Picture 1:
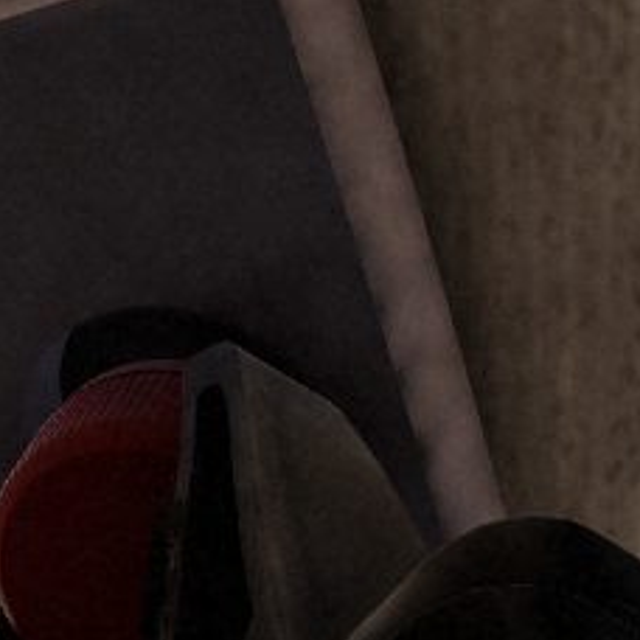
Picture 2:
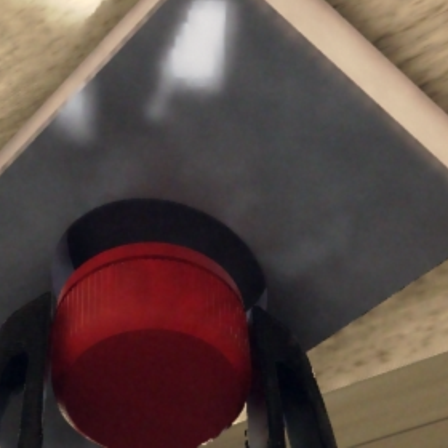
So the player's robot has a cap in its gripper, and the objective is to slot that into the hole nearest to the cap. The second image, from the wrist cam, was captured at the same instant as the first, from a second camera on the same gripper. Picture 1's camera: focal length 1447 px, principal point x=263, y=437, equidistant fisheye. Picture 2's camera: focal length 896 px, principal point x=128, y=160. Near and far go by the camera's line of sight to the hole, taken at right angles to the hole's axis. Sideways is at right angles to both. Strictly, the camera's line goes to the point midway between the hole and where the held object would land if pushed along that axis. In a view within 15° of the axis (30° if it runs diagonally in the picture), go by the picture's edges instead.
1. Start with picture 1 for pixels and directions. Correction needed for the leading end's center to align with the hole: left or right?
left
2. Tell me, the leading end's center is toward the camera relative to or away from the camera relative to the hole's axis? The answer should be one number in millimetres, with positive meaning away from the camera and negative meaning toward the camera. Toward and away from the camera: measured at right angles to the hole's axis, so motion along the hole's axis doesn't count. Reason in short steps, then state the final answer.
Picture 1: leading end at x=179, y=503, hole at x=182, y=465
Picture 2: leading end at x=149, y=317, hole at x=156, y=290
Let g be the gap along the axis, d the offset away from picture 1's camera, and s the offset to the right in picture 1
s ≈ 1.8 mm
In picture 1 it looks 3.4 mm out along the axis: 0.63 g + 0.78 d - 0.01 s = 3.4
In picture 2 it looks 0.2 mm across the axis (right is positive): -0.96 d + 0.27 s = 0.2
Solving: g = 5.1 mm, d = 0.3 mm
=> +0.3
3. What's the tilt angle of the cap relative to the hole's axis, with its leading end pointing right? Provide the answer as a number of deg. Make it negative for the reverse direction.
-1
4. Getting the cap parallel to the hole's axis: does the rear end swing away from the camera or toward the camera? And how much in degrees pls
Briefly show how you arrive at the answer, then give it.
If it were straight, the cap would be seen about 40° from end-on
It's seen about 29° from end-on
Its rear end leans 40 - 29 = 11° toward the camera, so its leading end points away from the camera
=> 11° away
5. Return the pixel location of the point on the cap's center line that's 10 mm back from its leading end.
x=154, y=548
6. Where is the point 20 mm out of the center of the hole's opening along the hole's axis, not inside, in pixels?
x=109, y=580
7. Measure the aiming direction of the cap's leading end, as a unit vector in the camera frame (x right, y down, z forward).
[0.18, -0.38, 0.91]
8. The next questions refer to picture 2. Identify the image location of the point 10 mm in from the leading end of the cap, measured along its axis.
x=150, y=361
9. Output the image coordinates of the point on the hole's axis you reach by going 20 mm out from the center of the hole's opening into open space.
x=132, y=375
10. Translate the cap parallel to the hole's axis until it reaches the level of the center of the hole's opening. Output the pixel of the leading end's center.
x=155, y=298
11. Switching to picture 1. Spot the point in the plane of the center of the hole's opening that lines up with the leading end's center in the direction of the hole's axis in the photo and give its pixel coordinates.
x=195, y=477
